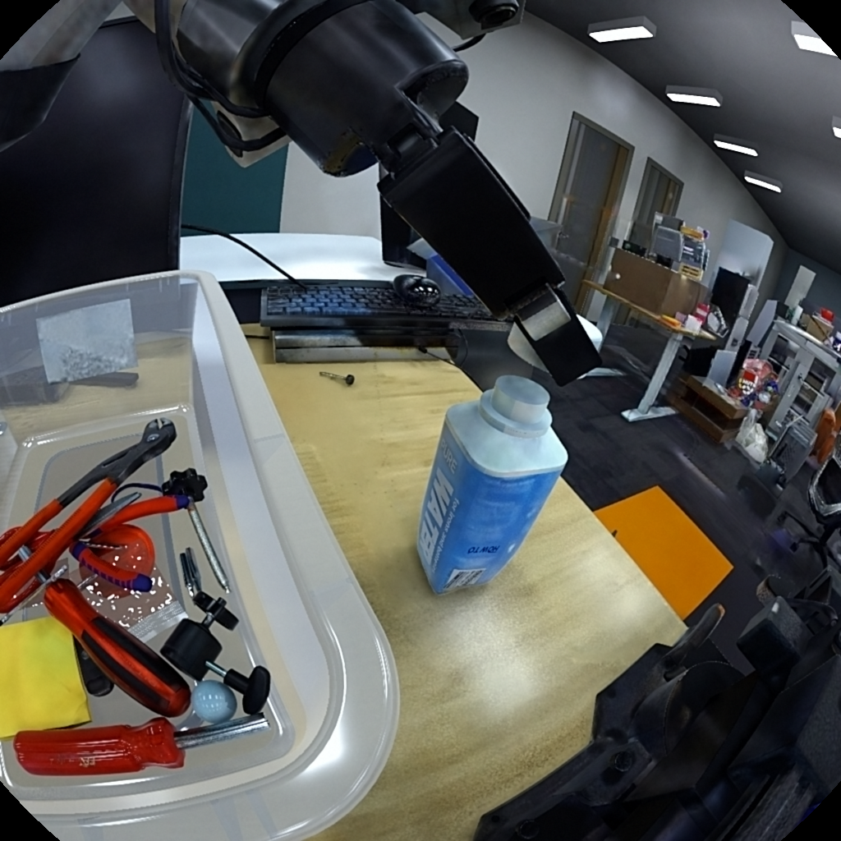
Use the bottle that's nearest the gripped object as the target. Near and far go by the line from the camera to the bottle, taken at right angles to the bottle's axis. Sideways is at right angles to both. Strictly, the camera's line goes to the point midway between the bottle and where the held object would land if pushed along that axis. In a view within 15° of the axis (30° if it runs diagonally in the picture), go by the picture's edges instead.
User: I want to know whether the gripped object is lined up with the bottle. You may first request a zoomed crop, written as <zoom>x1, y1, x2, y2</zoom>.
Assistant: <zoom>480, 310, 630, 460</zoom>
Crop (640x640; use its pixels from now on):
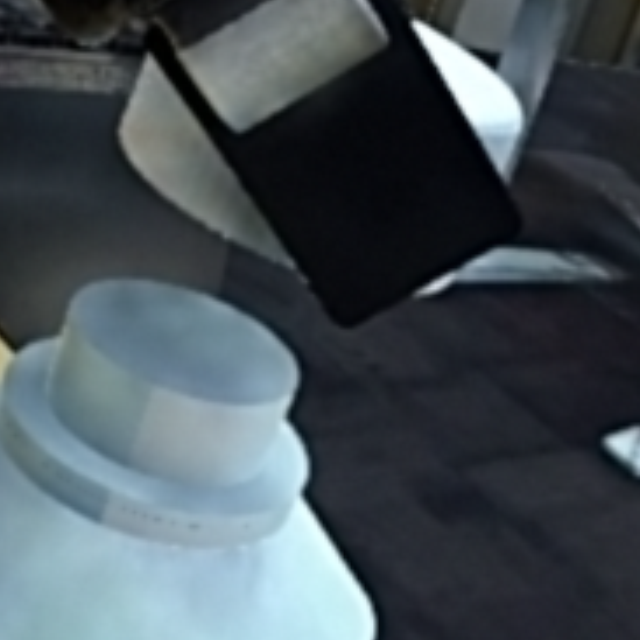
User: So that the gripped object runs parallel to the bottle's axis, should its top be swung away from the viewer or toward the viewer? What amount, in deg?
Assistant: 0.4° away
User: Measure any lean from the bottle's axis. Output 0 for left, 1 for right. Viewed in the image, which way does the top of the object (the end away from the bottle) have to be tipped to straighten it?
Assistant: 0
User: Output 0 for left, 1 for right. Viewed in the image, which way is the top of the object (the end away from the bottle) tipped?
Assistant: 1
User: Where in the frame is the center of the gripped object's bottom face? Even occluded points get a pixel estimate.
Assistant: (288, 196)
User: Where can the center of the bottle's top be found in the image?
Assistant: (186, 338)
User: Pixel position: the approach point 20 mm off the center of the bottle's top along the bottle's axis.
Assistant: (238, 184)
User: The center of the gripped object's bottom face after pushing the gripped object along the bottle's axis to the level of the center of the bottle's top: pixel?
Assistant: (233, 351)
